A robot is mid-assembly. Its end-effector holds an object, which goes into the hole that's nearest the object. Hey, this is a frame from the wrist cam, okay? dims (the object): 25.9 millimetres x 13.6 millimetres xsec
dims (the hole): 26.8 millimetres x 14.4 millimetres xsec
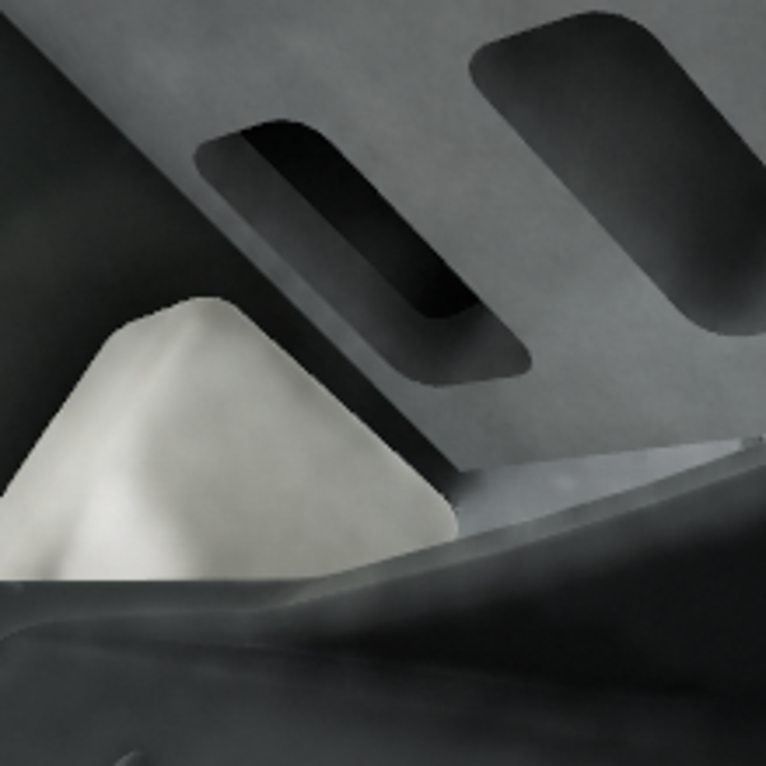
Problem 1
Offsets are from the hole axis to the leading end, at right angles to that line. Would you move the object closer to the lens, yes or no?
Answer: Yes
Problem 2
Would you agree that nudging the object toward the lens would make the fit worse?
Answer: No
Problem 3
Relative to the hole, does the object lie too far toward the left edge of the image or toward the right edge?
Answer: It lies too far toward the right edge.
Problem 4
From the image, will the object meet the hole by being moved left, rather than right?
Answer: Yes
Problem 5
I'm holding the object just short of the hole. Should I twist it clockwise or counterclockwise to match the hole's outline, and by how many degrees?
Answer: Clockwise, 5 degrees.
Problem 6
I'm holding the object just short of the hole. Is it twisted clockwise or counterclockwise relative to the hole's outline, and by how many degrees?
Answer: Counterclockwise, 5 degrees.
